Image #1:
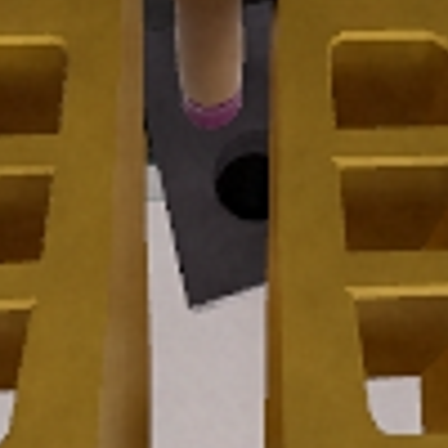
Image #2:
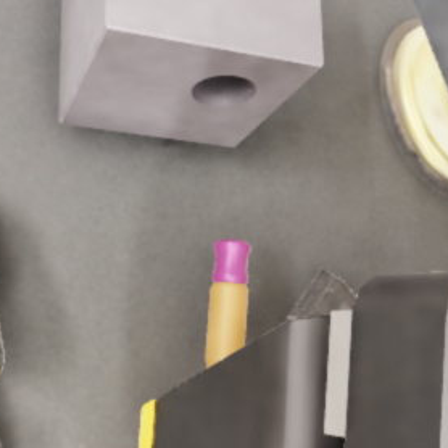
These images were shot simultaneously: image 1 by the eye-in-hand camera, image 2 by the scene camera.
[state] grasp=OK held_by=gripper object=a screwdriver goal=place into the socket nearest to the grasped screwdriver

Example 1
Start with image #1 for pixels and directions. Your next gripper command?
Swing the screwdriver's tail end 9° toward the bottom of the picture, pivoting on its leading end. Shift the screwdriver 6.9 mm to the right and 6.2 mm toward the bottom of the picture. Then push it straight in.
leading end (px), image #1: (211, 100)
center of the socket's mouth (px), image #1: (256, 175)
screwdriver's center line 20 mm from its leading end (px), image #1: (209, 47)
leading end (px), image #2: (232, 242)
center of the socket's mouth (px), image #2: (223, 91)
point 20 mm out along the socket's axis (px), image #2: (225, 182)
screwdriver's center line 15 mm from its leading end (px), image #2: (227, 312)
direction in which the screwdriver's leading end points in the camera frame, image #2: [0.08, -0.99, 0.08]
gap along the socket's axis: 30.0 mm
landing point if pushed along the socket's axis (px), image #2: (229, 110)
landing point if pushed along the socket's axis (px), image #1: (214, 133)
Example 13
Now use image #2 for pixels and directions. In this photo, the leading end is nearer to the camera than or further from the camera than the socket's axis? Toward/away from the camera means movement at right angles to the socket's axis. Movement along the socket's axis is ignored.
further
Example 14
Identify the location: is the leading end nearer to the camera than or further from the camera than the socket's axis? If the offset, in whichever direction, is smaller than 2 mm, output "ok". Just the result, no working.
further
